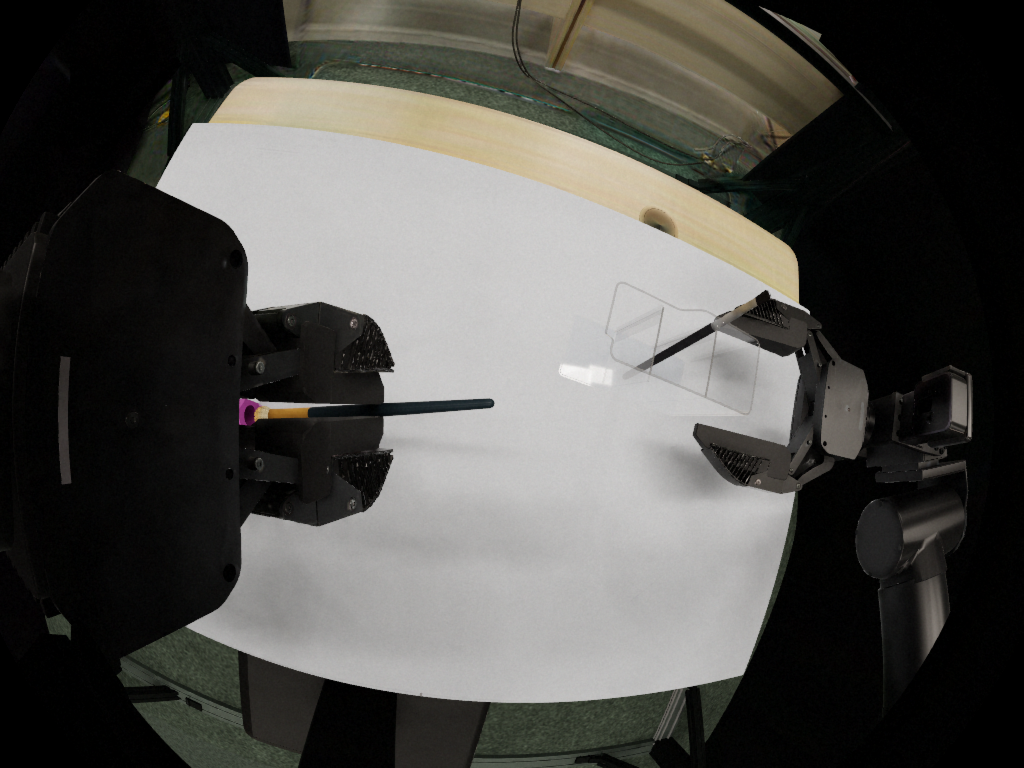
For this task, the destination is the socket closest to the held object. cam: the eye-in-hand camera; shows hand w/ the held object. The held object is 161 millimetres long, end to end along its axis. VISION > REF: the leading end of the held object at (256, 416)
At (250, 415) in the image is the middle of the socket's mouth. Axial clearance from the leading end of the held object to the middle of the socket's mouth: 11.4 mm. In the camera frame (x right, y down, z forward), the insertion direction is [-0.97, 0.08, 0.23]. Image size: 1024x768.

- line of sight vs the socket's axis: 38°
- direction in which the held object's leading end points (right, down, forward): [-0.97, 0.07, 0.22]
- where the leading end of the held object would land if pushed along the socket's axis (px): (246, 416)

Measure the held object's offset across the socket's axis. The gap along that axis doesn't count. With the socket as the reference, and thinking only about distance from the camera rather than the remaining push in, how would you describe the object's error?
Closer to the camera than the target
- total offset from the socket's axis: 3.6 mm
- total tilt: 0°
